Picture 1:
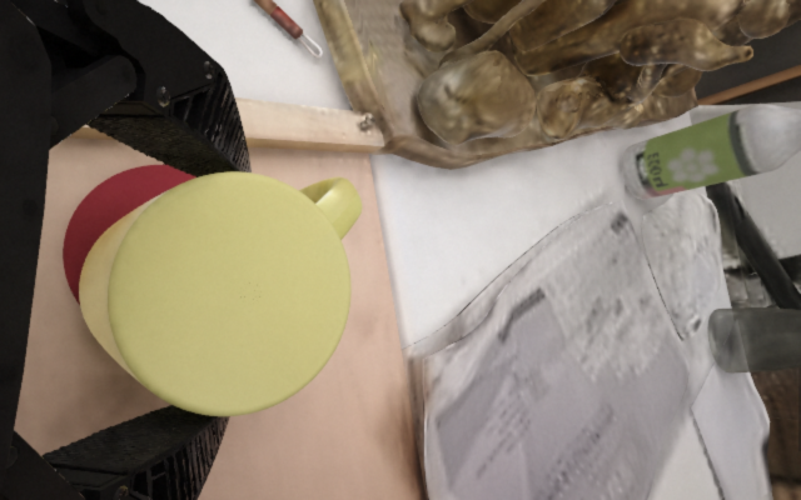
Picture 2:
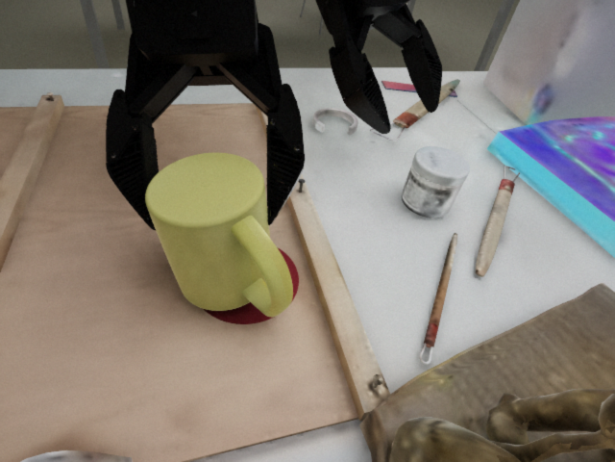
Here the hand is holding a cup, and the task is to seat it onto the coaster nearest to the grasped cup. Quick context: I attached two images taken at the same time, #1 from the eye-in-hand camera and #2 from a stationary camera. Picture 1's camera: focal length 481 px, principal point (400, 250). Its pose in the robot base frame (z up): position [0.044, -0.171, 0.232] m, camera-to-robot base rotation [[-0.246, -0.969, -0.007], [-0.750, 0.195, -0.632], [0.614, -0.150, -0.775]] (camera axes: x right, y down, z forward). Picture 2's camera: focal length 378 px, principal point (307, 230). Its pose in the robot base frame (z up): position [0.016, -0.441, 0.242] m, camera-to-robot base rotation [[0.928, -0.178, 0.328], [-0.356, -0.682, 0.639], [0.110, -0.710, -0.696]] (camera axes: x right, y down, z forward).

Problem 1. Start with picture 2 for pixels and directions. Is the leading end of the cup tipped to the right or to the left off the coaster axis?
right
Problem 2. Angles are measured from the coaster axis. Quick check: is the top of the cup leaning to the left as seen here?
Yes.
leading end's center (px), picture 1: (176, 286)
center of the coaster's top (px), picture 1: (175, 254)
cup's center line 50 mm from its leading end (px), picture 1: (208, 290)
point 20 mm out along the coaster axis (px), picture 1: (186, 248)
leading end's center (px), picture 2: (226, 271)
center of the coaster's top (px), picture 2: (246, 277)
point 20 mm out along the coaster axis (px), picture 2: (246, 262)
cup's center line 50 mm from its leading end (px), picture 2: (215, 230)
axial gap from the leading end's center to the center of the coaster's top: 7.4 mm
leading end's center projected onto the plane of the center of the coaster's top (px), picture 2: (226, 277)
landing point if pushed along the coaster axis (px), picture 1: (172, 288)
